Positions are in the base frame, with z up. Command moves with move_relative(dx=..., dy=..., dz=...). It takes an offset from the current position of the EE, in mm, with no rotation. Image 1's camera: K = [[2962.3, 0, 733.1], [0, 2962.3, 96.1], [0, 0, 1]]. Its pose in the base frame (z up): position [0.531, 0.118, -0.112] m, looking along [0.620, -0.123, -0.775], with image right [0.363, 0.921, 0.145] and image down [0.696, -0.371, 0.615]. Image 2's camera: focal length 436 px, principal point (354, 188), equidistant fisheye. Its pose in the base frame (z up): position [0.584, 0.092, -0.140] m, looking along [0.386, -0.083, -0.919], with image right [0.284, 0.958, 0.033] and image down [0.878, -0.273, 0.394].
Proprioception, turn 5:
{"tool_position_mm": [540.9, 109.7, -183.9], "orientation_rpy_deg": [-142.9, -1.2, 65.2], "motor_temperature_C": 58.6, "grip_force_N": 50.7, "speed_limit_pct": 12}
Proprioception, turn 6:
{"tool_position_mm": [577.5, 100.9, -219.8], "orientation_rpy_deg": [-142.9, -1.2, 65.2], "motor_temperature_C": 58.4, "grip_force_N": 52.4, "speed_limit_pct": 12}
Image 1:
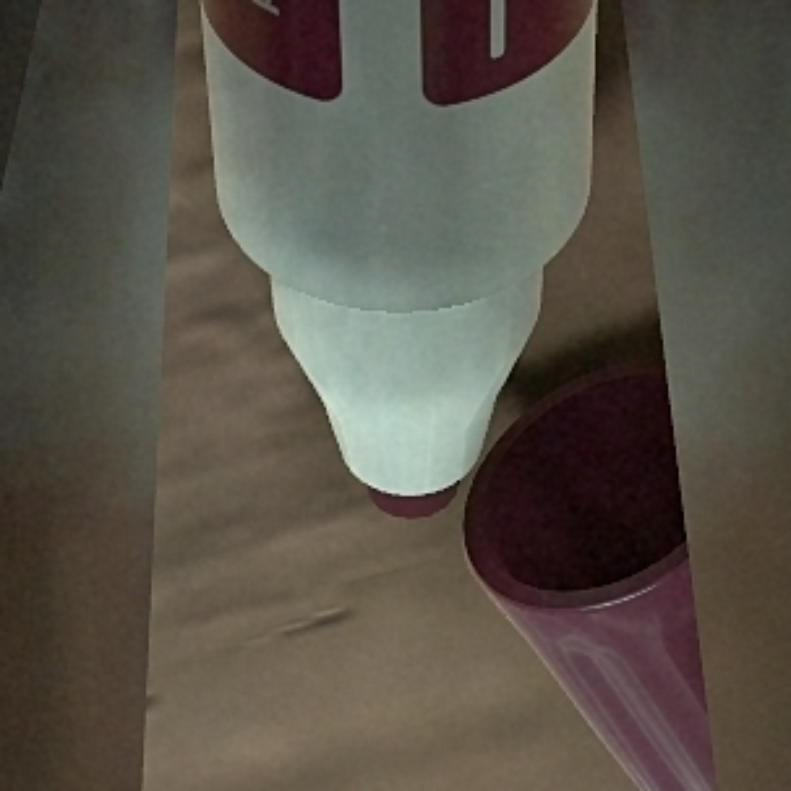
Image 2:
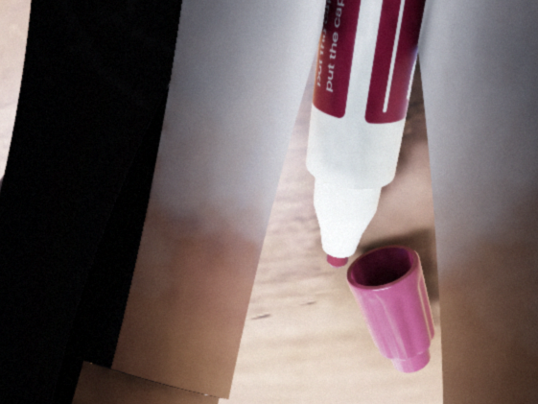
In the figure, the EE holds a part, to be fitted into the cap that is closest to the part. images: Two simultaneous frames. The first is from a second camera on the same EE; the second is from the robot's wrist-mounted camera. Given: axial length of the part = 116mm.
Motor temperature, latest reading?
58.4 C
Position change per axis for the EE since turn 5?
[36.6, -8.8, -35.9]
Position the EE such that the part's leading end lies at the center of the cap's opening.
move_relative(dx=2.7, dy=9.7, dz=1.0)
